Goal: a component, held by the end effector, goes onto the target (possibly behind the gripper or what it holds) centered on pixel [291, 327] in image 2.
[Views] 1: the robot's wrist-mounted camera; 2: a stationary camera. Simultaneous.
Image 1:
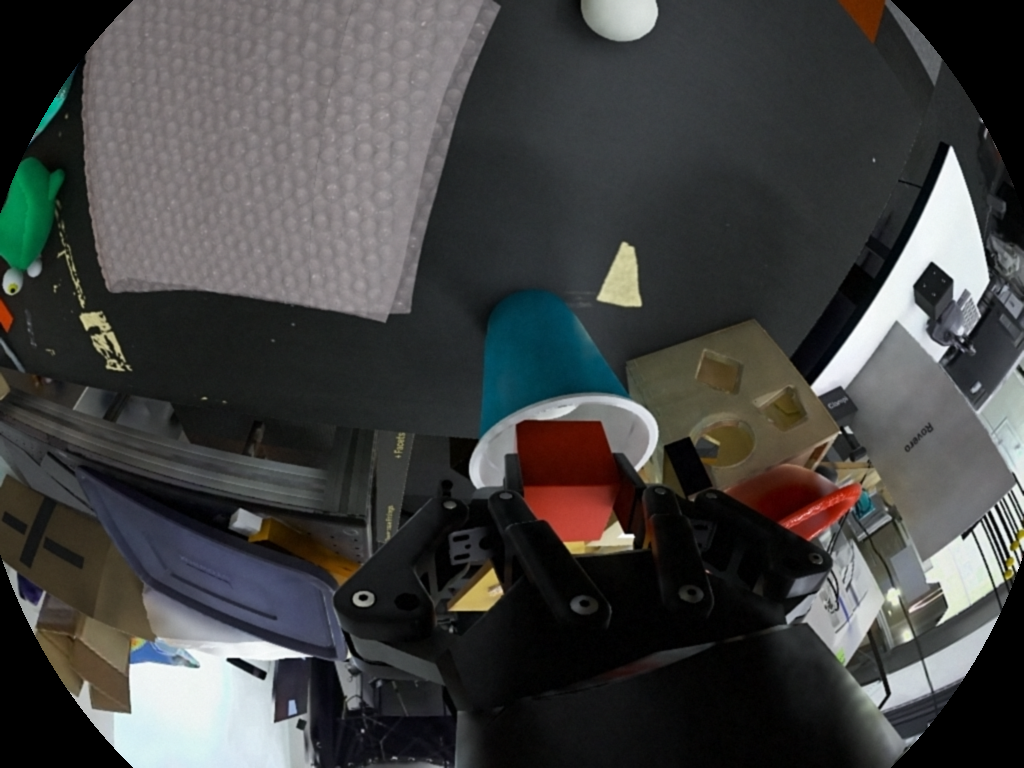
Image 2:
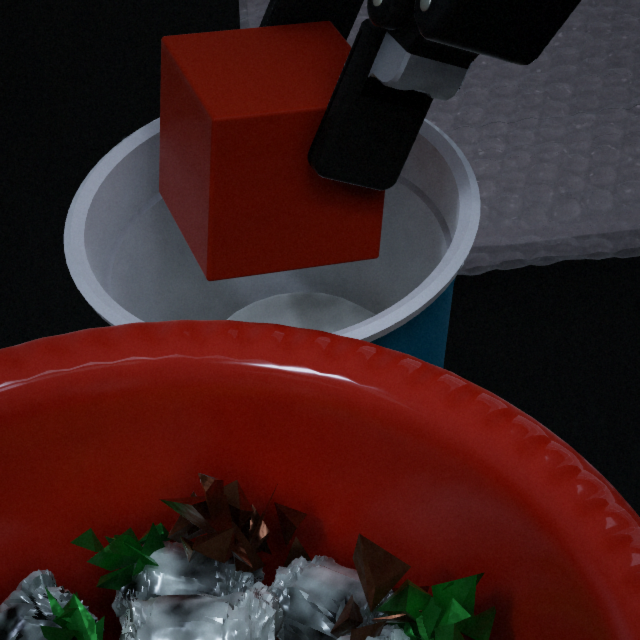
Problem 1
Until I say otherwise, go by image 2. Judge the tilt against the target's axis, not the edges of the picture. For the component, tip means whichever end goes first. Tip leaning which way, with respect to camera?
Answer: Toward the camera.
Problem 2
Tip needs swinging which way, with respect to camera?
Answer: Away from the camera.
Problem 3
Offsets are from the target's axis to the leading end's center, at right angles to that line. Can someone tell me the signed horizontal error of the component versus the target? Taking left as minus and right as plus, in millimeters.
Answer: -2.6 mm
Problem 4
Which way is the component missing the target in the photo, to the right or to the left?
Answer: It's missing it to the left.
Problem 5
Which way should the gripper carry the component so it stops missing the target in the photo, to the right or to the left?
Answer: It should carry it to the right.
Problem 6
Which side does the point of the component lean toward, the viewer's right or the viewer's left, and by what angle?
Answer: The viewer's left, 10°
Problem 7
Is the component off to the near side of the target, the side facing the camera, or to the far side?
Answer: far
